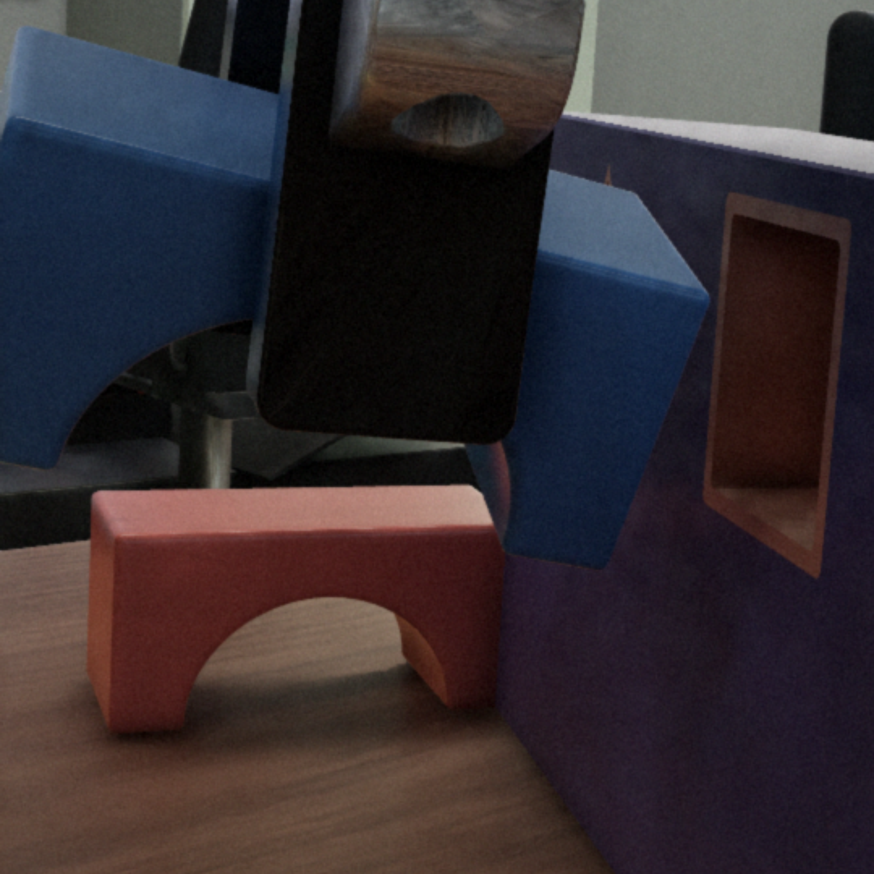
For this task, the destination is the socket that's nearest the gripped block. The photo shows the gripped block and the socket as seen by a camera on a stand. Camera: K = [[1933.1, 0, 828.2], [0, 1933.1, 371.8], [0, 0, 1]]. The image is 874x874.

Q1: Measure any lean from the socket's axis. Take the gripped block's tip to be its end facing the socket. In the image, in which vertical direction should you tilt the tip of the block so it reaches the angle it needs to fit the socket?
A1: Up

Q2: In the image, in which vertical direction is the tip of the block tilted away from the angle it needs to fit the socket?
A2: Down

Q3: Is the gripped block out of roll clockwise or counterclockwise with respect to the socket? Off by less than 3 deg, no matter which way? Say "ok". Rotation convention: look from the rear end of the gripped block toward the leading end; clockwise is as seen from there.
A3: clockwise

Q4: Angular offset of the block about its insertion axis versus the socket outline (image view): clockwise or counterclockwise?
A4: clockwise

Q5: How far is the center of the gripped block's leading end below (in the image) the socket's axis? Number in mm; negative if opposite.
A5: +0.6

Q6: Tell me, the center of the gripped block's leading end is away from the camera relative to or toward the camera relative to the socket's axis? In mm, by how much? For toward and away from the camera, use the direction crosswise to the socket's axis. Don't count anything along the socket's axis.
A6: 0.0 mm

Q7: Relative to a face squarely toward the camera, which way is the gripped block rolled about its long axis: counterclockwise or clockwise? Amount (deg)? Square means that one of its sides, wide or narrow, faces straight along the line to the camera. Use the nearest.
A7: clockwise, 20.7 deg

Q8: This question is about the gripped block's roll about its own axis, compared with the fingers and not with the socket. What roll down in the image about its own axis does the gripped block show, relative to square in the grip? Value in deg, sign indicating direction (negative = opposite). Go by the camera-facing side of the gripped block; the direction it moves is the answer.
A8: +12.4

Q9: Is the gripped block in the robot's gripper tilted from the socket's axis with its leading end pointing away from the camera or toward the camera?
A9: away
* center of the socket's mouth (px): (770, 373)
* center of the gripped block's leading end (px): (623, 376)
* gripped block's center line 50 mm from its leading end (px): (96, 252)
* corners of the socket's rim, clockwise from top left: (732, 211), (840, 241), (812, 554), (710, 486)
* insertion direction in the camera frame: [0.92, 0.02, 0.40]
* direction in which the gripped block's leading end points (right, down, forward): [0.87, 0.22, 0.44]
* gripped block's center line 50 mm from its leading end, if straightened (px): (79, 364)
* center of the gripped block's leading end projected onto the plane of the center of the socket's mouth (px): (770, 379)
